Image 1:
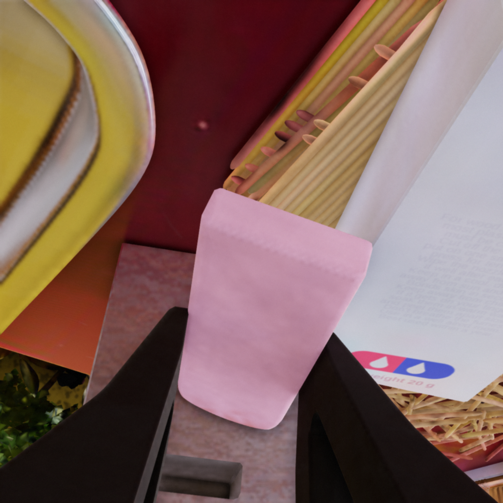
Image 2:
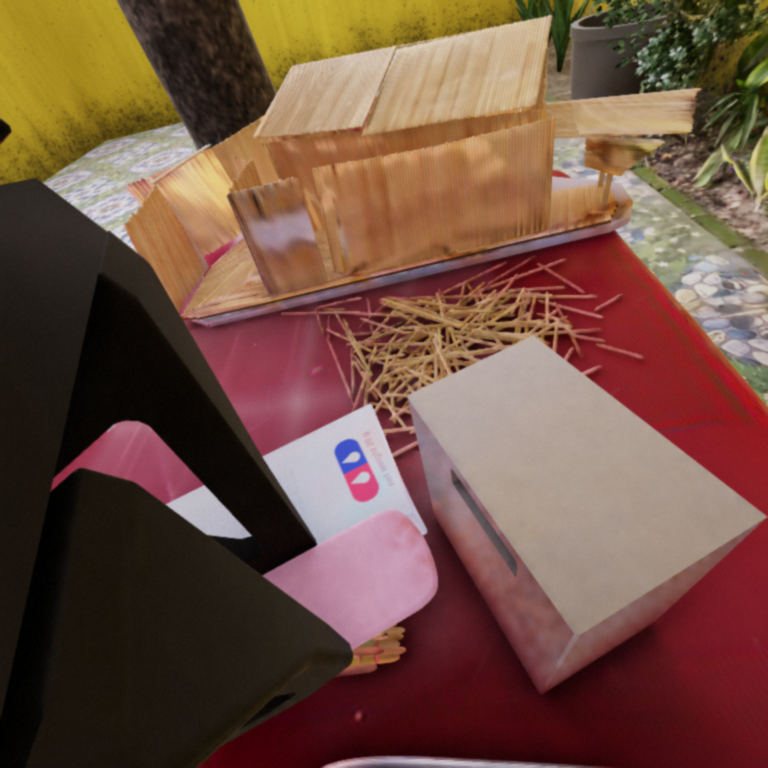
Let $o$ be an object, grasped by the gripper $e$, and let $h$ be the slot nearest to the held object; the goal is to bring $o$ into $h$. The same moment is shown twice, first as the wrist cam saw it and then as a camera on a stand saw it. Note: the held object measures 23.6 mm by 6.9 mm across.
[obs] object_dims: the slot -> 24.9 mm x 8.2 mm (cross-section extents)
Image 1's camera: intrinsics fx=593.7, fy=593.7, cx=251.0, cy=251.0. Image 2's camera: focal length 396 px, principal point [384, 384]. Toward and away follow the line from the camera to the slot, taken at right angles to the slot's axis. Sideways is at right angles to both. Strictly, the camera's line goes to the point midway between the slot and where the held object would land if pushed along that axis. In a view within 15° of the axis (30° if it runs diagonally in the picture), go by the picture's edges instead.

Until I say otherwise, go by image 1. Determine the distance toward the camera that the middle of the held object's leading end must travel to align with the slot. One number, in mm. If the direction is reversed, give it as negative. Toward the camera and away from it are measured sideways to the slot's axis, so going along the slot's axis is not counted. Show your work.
Image 1: leading end at [227, 406], slot at [187, 475]
Image 2: leading end at [426, 542], slot at [480, 518]
Let g be the gap along the axis, d the offset away from image 1's camera, and s the offset to the right in image 1
s ≈ 3.2 mm
In image 1 it looks 16.3 mm out along the axis: 0.23 g + 0.97 d - 0.05 s = 16.3
In image 2 it looks 14.8 mm out along the axis: 0.98 g + 0.21 d + 0.03 s = 14.8
Solving: g = 12.0 mm, d = 14.1 mm
So: 14.1
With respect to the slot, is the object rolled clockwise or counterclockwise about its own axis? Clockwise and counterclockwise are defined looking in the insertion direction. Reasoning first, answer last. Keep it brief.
Across its leading end, its midline runs from [194, 393] to [260, 418]
Matched to the slot, that would run from [192, 401] to [262, 410]
So it's rolled about 14° clockwise
So: clockwise
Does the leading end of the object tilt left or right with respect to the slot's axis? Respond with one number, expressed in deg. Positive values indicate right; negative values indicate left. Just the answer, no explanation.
1
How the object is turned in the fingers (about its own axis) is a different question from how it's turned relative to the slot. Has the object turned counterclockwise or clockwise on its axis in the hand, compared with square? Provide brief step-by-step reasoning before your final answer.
Across its leading end, its midline runs from [194, 393] to [260, 418]
Square in the fingers, that would run from [192, 401] to [262, 410]
So it's rolled about 14° clockwise
So: clockwise
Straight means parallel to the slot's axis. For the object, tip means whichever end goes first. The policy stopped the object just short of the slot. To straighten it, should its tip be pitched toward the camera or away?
Its tip should be pitched away from the camera.
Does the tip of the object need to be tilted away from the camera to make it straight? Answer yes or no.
yes
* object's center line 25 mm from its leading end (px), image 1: [243, 359]
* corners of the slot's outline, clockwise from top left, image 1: [136, 450], [242, 463], [239, 500], [129, 487]
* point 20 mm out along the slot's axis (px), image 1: [195, 451]
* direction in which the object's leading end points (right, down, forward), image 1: [-0.16, 0.57, 0.81]
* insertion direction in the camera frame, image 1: [-0.16, 0.54, 0.82]
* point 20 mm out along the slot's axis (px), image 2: [399, 562]
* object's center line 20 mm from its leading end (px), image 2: [353, 583]
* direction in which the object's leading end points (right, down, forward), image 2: [0.89, -0.44, 0.14]
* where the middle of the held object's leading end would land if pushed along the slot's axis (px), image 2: [467, 519]
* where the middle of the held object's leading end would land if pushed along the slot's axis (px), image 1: [221, 422]
